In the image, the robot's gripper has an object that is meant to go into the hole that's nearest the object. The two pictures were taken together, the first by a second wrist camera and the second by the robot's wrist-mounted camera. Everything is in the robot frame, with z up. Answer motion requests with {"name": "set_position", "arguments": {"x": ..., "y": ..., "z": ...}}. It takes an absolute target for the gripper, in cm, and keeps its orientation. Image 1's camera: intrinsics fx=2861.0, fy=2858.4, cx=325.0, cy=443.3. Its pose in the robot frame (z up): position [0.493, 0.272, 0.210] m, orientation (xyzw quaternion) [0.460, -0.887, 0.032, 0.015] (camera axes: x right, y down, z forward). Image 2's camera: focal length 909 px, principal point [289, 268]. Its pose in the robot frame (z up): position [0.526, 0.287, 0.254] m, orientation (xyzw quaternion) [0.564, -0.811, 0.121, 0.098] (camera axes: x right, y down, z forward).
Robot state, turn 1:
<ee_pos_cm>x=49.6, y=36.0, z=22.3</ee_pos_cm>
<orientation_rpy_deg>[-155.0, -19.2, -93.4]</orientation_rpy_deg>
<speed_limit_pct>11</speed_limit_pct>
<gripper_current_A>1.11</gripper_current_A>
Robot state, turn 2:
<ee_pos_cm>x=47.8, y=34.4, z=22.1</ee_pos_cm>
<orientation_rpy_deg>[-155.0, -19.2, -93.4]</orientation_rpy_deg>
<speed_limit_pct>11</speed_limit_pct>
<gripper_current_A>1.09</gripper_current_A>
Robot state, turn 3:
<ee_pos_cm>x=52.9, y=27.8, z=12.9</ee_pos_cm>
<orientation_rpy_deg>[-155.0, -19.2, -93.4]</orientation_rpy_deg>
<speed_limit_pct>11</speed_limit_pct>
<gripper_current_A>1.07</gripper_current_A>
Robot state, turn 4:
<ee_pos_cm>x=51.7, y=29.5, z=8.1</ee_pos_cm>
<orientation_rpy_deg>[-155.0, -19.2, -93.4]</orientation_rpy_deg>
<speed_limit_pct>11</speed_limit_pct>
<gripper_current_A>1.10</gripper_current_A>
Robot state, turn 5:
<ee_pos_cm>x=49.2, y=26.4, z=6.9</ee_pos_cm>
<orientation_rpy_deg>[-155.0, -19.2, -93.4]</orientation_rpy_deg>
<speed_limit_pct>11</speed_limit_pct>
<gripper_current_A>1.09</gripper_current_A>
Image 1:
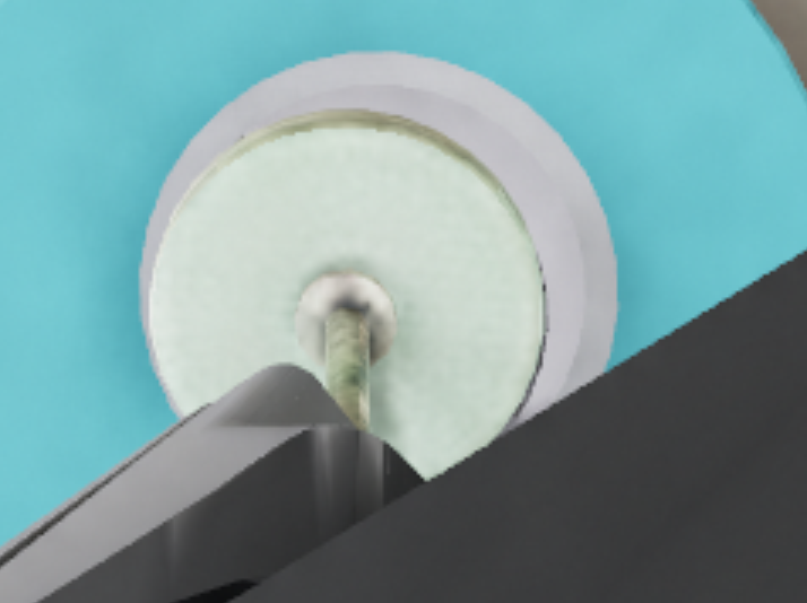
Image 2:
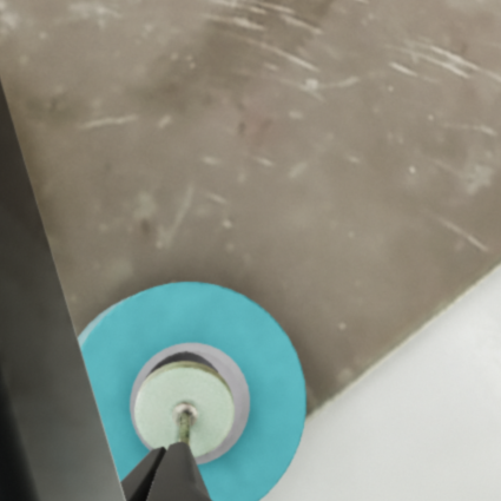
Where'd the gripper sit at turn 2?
x=47.8, y=34.4, z=22.1
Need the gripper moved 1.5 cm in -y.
{"name": "set_position", "arguments": {"x": 49.2, "y": 24.9, "z": 6.9}}
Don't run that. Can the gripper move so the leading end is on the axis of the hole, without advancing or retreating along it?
{"name": "set_position", "arguments": {"x": 49.1, "y": 26.2, "z": 6.9}}
